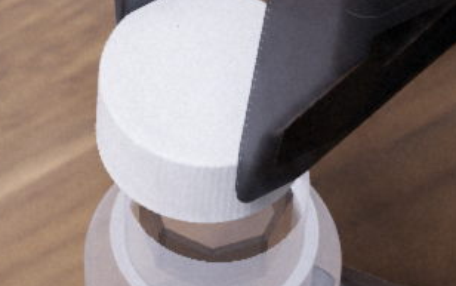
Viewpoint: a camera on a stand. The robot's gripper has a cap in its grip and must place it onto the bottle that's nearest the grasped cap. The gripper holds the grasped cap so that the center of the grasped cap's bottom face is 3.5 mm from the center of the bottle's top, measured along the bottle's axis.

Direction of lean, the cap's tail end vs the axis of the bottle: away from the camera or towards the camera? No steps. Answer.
away

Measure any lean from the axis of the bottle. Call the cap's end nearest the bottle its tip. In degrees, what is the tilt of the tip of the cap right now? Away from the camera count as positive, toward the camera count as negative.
-3°

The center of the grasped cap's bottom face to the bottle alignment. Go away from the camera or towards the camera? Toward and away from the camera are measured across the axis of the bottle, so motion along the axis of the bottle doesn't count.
towards

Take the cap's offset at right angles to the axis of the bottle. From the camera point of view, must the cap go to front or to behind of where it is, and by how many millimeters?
To front, 9 mm

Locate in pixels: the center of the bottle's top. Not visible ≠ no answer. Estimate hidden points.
(216, 188)

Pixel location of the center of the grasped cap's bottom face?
(203, 133)

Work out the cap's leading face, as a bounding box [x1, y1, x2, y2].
[95, 45, 310, 223]

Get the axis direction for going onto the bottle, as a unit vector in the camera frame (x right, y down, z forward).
[-0.01, 0.52, 0.85]

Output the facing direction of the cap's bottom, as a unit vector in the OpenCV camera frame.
[-0.03, 0.56, 0.83]

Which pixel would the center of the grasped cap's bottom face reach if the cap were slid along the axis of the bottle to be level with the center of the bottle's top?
(202, 143)

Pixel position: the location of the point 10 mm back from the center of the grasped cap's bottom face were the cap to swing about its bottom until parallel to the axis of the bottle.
(204, 102)
